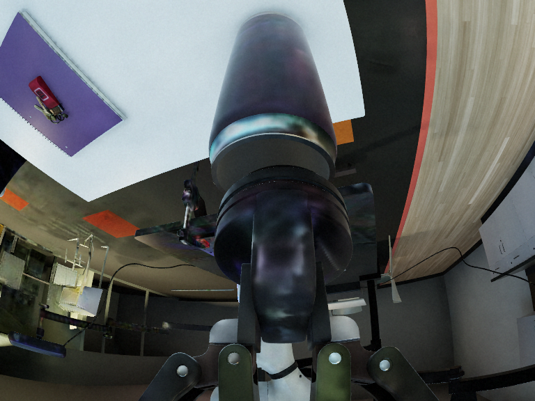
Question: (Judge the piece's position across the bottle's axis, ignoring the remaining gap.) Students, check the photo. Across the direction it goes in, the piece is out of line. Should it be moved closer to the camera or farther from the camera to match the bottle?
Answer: Closer
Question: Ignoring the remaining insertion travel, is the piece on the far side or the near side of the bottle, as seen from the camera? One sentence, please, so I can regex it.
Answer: It is on the far side.
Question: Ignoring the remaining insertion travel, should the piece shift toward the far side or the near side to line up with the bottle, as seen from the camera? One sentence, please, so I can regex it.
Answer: It should shift toward the near side.
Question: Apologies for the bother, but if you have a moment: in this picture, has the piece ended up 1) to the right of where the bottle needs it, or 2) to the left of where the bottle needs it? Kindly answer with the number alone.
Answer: 1
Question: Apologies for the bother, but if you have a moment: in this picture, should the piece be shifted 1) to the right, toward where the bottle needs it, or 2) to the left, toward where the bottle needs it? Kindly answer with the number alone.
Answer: 2
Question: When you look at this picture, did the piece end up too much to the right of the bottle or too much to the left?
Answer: right
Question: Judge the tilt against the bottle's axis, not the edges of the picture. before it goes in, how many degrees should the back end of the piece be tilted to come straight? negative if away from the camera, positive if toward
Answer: -21°
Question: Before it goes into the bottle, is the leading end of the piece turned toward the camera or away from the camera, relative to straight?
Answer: away
